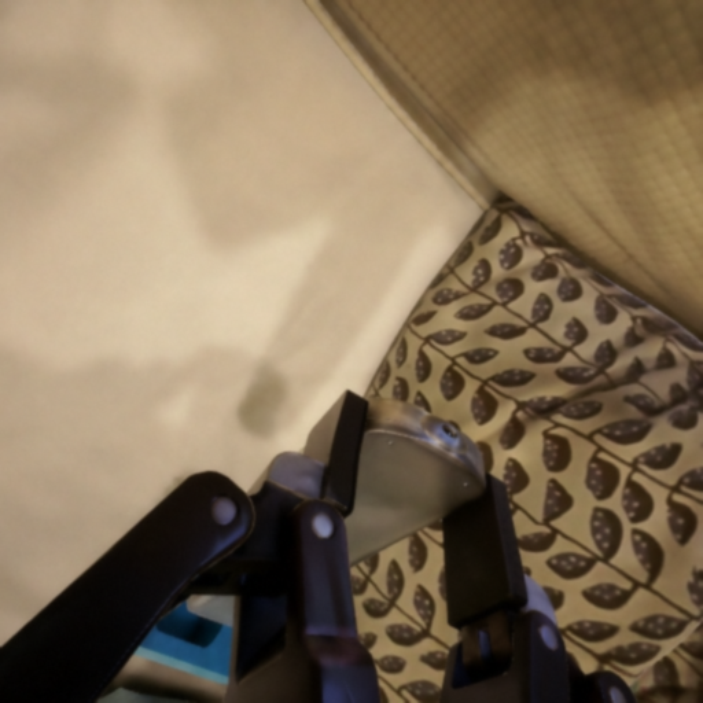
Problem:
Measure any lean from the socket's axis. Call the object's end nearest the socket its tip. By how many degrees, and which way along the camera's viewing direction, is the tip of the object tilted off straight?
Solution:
8.3° away from the camera

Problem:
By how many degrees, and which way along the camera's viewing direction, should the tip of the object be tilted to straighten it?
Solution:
8.3° toward the camera

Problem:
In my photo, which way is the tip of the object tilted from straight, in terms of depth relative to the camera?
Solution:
Away from the camera

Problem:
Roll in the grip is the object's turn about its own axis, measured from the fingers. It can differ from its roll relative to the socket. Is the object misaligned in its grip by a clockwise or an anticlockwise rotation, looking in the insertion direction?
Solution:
Anticlockwise

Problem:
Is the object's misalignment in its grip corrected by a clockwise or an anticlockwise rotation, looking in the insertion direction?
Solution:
Clockwise

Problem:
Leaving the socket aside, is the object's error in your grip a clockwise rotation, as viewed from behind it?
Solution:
No

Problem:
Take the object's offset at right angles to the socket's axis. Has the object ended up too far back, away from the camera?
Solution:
No

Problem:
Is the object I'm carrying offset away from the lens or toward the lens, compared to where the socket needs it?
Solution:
It's offset toward the lens.

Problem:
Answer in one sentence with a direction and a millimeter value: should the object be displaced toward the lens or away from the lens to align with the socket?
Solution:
It should be displaced 12.6 mm away from the lens.

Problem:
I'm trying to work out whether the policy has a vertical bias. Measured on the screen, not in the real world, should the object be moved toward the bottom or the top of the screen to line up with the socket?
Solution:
Bottom

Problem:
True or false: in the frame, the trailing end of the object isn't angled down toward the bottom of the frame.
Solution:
True

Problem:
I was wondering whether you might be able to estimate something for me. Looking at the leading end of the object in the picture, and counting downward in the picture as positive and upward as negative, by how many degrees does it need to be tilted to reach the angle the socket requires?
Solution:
-12.3°

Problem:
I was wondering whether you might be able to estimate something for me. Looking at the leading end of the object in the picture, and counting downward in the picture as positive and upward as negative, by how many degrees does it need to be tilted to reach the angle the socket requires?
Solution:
-12.3°
